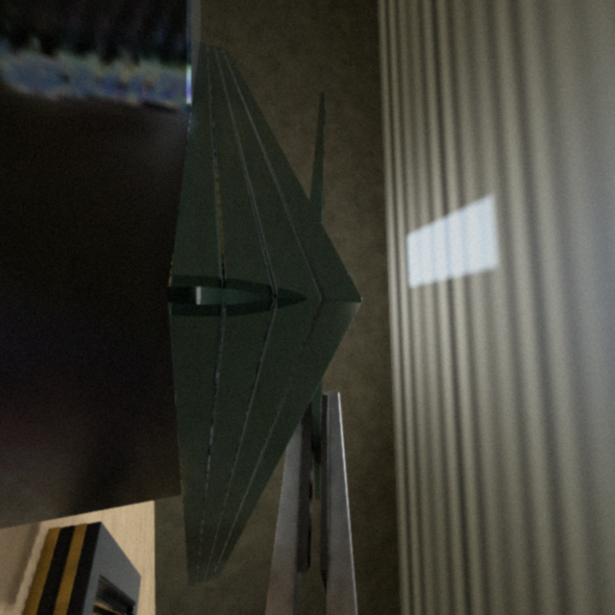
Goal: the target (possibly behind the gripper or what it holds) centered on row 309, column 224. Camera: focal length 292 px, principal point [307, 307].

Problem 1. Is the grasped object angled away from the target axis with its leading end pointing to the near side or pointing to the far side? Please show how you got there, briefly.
Leading end at [317, 293]
10 mm back along its center line: [336, 293]
If it were straight, that would be at [334, 293]
The difference has a component of 3.1 px to the near side
At about 0.78 px/mm, that's 3.1 / 0.78 = 4.0 mm
Its back end leans asin(4.0 / 10) = 24° that way, so its leading end points to the far side
=> Far side
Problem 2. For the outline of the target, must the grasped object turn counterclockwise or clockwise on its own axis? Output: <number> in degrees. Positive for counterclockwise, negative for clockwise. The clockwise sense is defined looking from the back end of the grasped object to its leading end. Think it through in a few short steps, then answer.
Across its leading end, its midline runs from [316, 127] to [318, 374]
Matched to the target, that would run from [316, 127] to [318, 374]
So it's rolled about 0°
=> 0
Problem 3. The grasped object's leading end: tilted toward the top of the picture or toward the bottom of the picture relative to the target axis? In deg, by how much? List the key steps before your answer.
Leading end at [317, 293]
10 mm back along its center line: [336, 293]
If it were straight, that would be at [334, 293]
The difference has a component of 0.3 px toward the top of the picture
At about 1.79 px/mm, that's 0.3 / 1.79 = 0.2 mm
Its back end leans asin(0.2 / 10) = 1° that way, so its leading end points toward the bottom of the picture
=> 1° down
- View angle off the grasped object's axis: 89°
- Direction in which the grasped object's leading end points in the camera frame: [-1.00, -0.01, 0.06]
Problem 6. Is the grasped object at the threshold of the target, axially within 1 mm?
No
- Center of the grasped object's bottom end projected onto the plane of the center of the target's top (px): [221, 289]
